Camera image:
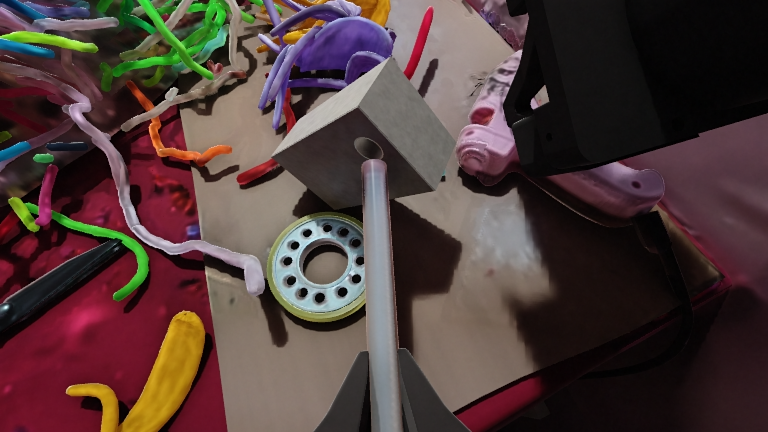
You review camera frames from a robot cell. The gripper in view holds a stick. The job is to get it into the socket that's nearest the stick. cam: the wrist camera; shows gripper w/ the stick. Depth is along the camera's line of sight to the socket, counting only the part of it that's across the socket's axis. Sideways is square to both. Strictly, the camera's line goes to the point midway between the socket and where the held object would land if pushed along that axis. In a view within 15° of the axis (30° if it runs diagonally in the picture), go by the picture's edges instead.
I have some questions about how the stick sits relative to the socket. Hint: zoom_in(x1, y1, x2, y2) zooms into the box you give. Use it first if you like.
zoom_in(270, 120, 420, 270)
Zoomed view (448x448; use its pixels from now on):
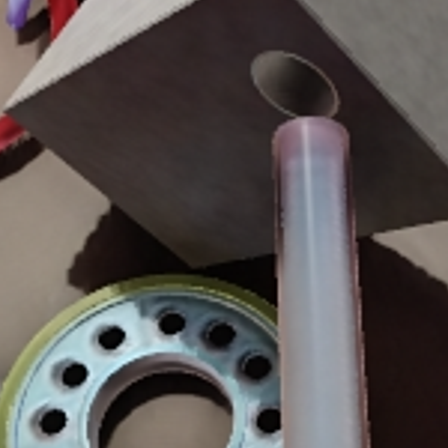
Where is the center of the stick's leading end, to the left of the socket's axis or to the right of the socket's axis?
right
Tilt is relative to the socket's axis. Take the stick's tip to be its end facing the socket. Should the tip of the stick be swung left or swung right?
It should be swung right.
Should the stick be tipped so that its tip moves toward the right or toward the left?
Its tip should move toward the right.
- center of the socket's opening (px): (294, 87)
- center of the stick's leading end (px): (310, 137)
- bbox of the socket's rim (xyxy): [255, 54, 334, 118]
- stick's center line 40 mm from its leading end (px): (325, 433)
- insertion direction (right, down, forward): [0.40, -0.81, 0.44]
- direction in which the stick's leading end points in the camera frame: [-0.05, -0.92, 0.39]
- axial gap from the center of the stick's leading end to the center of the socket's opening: 5.0 mm
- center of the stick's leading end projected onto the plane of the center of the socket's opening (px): (326, 110)
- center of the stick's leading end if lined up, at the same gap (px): (278, 115)
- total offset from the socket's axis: 5.2 mm
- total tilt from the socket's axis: 27°
